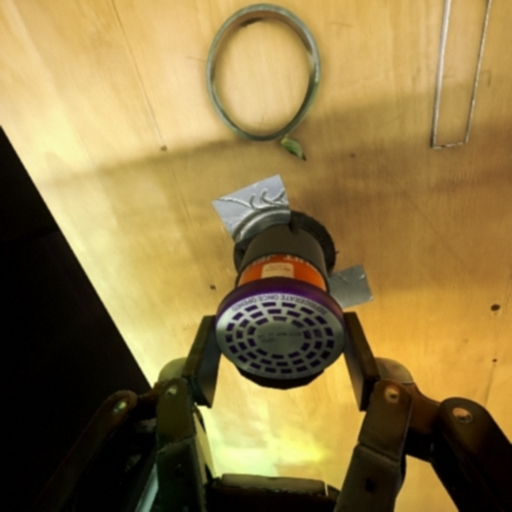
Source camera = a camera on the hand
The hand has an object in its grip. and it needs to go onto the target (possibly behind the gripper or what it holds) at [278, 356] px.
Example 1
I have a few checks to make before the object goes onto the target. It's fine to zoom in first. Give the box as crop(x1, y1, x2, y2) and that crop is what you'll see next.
crop(140, 100, 450, 410)
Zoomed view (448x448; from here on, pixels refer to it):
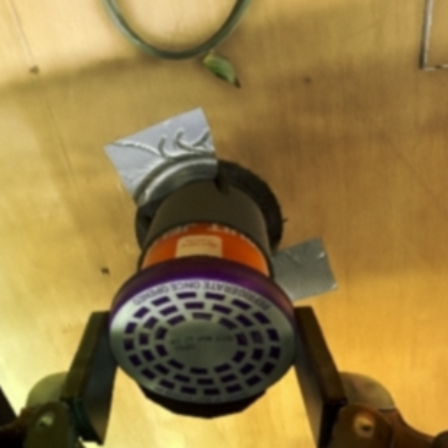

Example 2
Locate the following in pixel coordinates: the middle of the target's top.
(199, 370)

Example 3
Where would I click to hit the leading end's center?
(200, 327)

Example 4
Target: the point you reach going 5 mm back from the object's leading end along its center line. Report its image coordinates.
(200, 338)

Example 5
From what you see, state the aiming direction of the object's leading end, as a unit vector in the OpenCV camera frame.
[0.09, -0.55, 0.83]

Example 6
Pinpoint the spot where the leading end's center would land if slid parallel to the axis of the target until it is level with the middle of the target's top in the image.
(201, 310)

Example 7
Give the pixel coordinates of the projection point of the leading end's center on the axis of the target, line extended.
(198, 389)

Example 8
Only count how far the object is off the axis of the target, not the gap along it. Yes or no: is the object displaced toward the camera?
Yes

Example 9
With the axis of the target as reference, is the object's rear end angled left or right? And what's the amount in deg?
1 degree right

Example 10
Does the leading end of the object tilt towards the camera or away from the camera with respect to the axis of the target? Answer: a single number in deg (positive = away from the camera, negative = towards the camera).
-7

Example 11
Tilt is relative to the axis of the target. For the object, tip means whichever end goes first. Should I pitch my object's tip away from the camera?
Yes.
